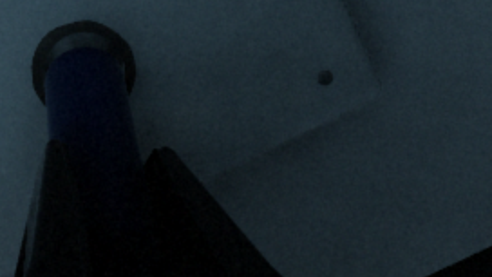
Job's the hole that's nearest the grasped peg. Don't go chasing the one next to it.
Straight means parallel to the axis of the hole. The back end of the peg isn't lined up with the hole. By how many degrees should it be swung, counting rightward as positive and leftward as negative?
-4°

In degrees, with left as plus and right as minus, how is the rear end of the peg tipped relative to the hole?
-4°

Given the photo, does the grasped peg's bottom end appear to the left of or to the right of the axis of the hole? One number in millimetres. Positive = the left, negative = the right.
0.2

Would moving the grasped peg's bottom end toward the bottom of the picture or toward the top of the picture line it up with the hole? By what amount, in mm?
up, 0.1 mm

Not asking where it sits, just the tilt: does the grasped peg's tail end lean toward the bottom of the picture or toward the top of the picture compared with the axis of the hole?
down

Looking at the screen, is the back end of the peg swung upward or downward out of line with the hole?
downward
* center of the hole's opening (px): (84, 72)
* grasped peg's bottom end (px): (83, 79)
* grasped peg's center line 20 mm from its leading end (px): (93, 141)
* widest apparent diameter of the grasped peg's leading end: 79 px
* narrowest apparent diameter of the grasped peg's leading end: 65 px
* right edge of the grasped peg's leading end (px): (123, 77)
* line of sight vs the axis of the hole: 13°
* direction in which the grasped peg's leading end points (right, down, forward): [-0.10, -0.48, 0.87]

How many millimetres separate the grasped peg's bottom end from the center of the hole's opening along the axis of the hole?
Hard to tell when looking along the axis: probably 1 to 19 mm. A side view would settle it.
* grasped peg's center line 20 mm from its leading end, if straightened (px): (86, 105)
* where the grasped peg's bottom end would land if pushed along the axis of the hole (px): (83, 72)
